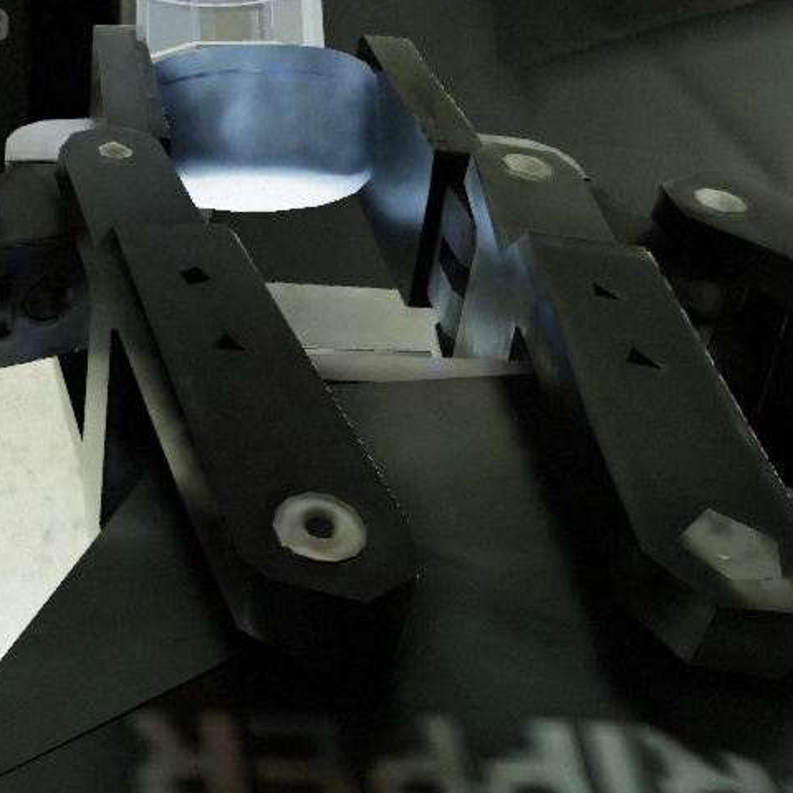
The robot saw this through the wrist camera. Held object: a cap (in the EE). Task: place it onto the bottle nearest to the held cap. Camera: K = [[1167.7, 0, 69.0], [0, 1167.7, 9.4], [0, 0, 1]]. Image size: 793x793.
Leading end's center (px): (253, 78)
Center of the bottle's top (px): (228, 67)
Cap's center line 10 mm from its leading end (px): (255, 148)
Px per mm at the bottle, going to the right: 7.2
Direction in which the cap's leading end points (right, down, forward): [0.02, -0.93, 0.36]
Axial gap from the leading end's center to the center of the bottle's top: 1.6 mm
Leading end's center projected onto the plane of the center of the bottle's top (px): (252, 67)

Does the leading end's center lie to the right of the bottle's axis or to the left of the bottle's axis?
Right

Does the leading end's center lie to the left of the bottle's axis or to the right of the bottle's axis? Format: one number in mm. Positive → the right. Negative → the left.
3.3

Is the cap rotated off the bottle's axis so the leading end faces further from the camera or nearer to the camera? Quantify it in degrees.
3.0 degrees further

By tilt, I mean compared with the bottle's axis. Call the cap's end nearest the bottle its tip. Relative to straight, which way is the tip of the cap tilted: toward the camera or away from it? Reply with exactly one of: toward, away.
away
